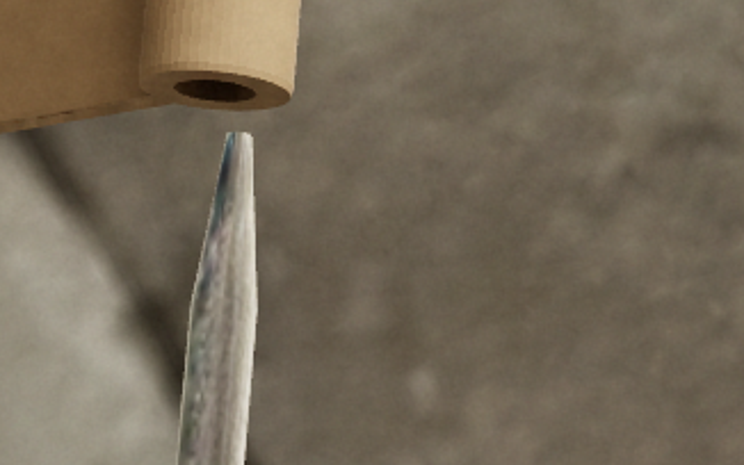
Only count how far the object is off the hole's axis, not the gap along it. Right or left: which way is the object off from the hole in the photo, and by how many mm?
Right, 2.2 mm
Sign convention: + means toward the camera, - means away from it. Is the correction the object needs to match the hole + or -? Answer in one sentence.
The correction is +.
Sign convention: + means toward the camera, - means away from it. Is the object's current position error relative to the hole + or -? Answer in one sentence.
The error is -.
